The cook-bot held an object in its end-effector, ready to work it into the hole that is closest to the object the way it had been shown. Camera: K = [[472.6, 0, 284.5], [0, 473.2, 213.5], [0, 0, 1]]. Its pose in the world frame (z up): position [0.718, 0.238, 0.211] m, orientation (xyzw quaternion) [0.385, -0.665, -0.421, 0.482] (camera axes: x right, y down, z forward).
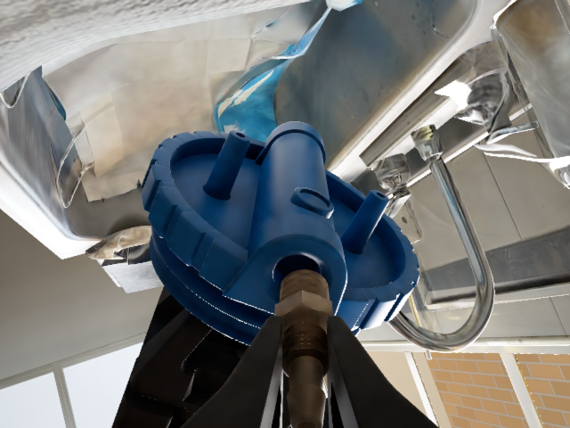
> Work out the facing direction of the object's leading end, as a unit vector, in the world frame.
[-0.80, -0.02, -0.60]

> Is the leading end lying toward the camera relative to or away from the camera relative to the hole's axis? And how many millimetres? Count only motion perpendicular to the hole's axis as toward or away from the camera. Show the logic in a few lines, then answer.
Leading end at (304, 287), hole at (297, 279)
Gap along the axis ≈ 0.8 mm
Pushed straight in, it lands at (304, 286)
Its miss has a component of 6.7 px away from the camera
Scale that way ≈ 2.96 px/mm
Offset = 6.7 / 2.96 = 2.3 mm
Answer: 2.3 mm away

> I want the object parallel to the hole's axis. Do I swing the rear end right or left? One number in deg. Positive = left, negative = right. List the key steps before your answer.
Leading end at (304, 287)
30 mm back along its center line: (305, 371)
If it were straight, that would be at (307, 368)
The difference has a component of 2.0 px left
At about 4.49 px/mm, that's 2.0 / 4.49 = 0.4 mm
Its rear end leans asin(0.4 / 30) = 1° that way, so its leading end points right
Answer: -1

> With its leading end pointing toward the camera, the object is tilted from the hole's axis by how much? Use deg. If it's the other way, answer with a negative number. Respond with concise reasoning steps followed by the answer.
If it were straight, the object would be seen about 36° from end-on
It's seen about 38° from end-on
Its rear end leans 38 - 36 = 2° away from the camera, so its leading end points toward the camera
Answer: 2

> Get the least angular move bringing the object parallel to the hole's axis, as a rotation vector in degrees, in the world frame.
[1, 1, -1]

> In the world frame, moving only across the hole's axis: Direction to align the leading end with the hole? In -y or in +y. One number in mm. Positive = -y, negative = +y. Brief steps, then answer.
Move right ≈ -1.9 mm, along [-0.21, -0.93, 0.29]
Move away from the camera ≈ -2.3 mm, along [-0.54, 0.36, 0.76]
y: -1.9 × -0.93 + -2.3 × 0.36 = 0.9 mm
Answer: -0.9

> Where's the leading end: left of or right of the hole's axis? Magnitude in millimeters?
1.9 mm right

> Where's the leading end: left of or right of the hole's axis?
right

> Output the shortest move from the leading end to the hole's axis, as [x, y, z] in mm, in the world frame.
[1.6, 1.0, -2.3]

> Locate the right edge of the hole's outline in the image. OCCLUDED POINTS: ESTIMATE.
(328, 278)

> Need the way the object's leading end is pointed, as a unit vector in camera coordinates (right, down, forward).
[0.02, -0.48, 0.88]
